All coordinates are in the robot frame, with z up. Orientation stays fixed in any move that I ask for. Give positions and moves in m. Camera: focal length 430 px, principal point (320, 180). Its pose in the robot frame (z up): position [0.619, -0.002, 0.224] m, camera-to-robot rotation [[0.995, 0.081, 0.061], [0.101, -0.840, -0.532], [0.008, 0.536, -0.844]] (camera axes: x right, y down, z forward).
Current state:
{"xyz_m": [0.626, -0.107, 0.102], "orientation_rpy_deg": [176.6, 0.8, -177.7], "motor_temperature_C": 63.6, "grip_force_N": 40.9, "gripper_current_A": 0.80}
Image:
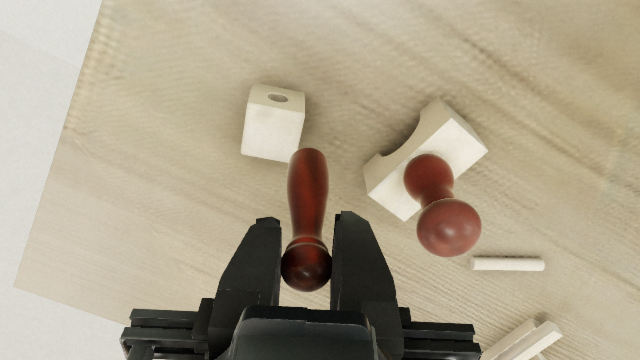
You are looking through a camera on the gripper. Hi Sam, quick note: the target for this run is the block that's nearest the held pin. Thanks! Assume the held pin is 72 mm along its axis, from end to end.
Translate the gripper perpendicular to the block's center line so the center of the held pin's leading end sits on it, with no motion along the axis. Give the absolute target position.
[0.607, -0.104, 0.102]
